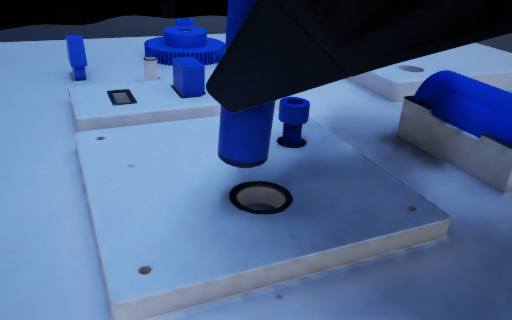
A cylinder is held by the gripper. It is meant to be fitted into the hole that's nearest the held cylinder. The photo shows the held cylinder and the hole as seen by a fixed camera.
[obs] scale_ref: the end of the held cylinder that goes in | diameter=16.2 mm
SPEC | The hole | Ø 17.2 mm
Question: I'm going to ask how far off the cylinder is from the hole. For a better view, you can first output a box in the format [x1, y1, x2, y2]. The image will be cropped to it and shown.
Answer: [130, 60, 330, 260]
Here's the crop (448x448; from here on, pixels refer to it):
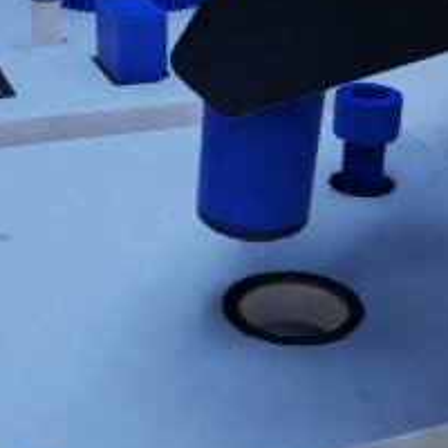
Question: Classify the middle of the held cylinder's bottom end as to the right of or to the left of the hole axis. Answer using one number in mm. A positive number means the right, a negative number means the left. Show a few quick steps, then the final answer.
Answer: Bottom at (252, 214), hole at (293, 306)
Gap along the axis ≈ 17.4 mm
Pushed straight in, it lands at (248, 317)
Its miss has a component of 44.9 px to the left
Scale that way ≈ 6.56 px/mm
Offset = 44.9 / 6.56 = 6.8 mm
So: -6.8
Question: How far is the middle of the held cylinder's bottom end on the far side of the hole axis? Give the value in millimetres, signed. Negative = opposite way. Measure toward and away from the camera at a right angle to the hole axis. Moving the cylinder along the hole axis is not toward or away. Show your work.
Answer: Bottom at (252, 214), hole at (293, 306)
Gap along the axis ≈ 17.4 mm
Pushed straight in, it lands at (248, 317)
Its miss has a component of 13.7 px nearer to the camera
Scale that way ≈ 3.45 px/mm
Offset = 13.7 / 3.45 = 4.0 mm
So: -4.0
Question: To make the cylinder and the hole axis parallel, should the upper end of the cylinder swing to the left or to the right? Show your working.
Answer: Bottom at (252, 214)
10 mm back along its center line: (258, 151)
If it were straight, that would be at (254, 149)
The difference has a component of 3.9 px to the right
At about 7.22 px/mm, that's 3.9 / 7.22 = 0.5 mm
Its upper end leans asin(0.5 / 10) = 3° that way, so its bottom points to the left
So: left
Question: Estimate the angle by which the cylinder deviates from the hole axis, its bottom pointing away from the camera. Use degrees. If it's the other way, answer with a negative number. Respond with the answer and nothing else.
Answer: 4
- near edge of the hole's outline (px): (293, 336)
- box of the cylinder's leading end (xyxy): [196, 187, 308, 244]
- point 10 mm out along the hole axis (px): (297, 249)
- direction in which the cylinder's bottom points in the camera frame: [-0.10, 0.86, 0.50]
